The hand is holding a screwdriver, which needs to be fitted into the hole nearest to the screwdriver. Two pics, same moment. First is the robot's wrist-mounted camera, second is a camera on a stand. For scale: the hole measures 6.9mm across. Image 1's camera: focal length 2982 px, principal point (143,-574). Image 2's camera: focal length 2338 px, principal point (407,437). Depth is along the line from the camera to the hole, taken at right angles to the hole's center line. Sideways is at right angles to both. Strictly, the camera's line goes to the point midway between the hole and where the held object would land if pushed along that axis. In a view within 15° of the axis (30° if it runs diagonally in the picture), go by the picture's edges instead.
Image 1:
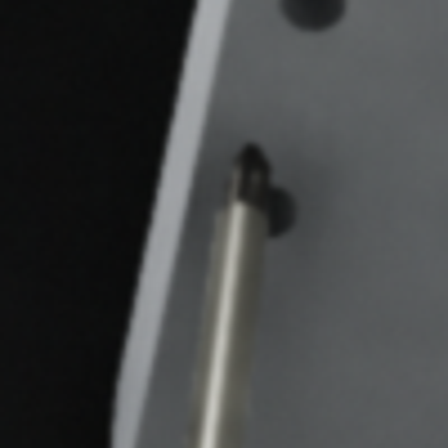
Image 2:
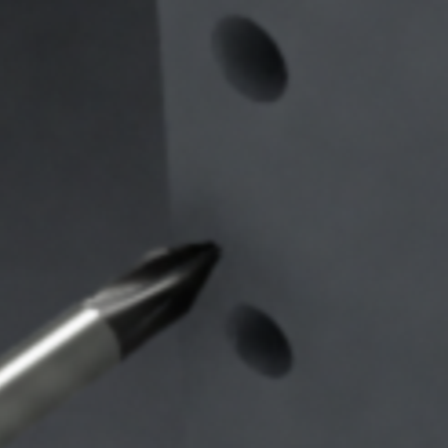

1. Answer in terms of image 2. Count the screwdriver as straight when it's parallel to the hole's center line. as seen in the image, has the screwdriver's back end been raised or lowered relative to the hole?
it's been raised.
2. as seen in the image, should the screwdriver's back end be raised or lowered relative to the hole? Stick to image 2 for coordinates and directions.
it should be lowered.
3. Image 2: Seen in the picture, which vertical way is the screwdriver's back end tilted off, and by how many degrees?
Up, 3°
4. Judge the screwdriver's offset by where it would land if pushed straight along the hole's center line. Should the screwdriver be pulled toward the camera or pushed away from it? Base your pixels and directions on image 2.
pushed
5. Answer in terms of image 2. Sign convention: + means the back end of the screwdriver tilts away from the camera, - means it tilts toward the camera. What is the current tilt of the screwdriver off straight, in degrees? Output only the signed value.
+2
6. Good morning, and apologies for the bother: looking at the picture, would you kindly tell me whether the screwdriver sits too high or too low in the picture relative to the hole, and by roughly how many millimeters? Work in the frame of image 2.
Too high, by 7.5 mm
